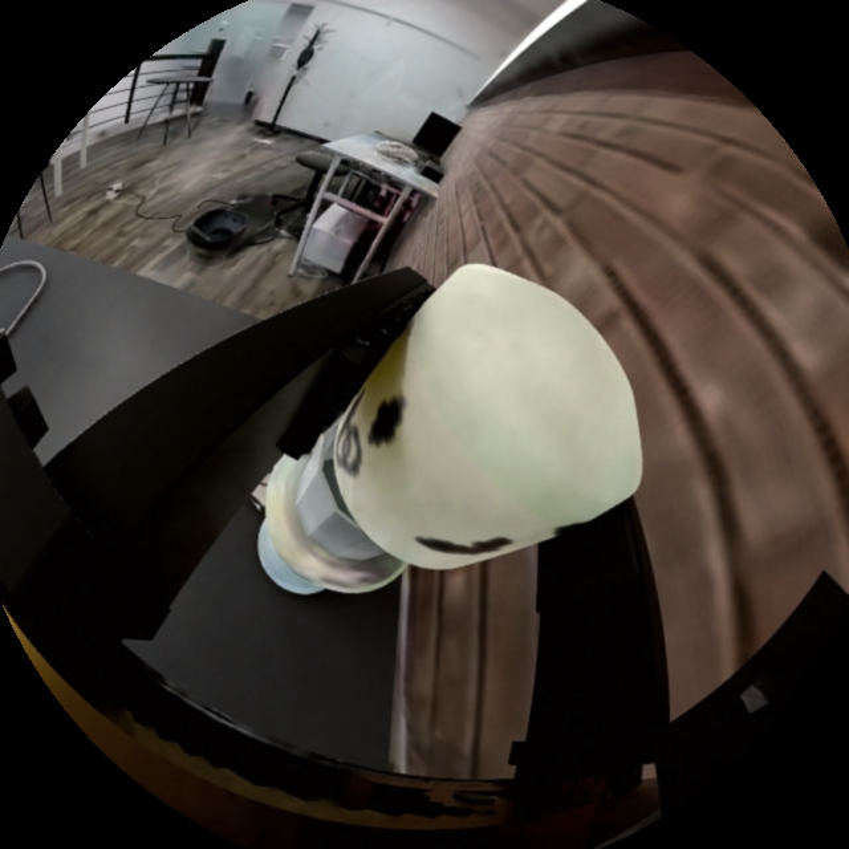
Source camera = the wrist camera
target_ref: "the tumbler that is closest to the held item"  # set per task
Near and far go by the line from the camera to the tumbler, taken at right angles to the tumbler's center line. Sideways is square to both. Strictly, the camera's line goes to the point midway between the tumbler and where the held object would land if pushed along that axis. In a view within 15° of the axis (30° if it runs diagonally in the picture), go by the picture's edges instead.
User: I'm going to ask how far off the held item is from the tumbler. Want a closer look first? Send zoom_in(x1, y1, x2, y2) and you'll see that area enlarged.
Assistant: zoom_in(240, 230, 680, 670)
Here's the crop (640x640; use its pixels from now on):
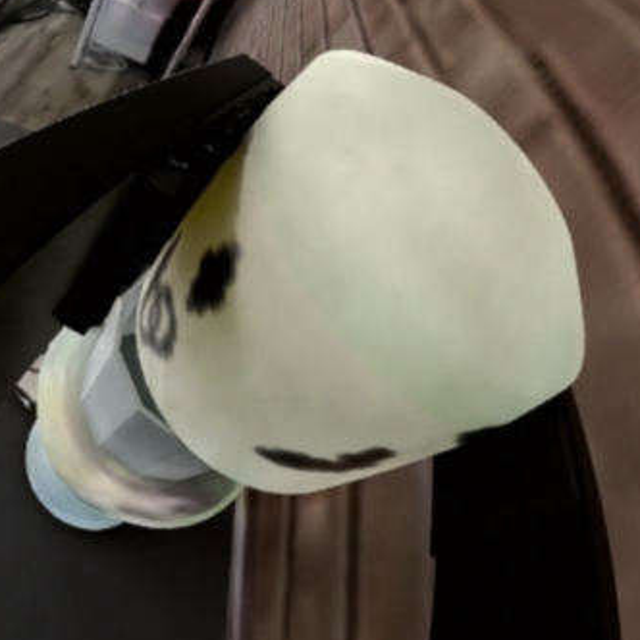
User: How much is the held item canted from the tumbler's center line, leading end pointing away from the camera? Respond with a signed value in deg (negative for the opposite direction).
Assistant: 0
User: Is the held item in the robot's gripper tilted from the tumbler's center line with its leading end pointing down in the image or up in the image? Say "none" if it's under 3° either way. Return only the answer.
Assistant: none
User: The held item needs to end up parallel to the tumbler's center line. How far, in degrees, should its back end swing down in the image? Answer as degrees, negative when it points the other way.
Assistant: 0
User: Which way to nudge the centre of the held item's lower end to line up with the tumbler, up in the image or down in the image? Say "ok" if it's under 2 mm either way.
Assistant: Up
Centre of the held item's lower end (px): [281, 344]
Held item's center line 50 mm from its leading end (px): [455, 211]
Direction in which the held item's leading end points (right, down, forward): [-0.50, 0.48, 0.72]
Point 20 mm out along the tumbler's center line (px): [260, 315]
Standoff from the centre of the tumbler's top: 23 mm
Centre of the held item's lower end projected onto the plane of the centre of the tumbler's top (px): [234, 377]
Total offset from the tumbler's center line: 9 mm
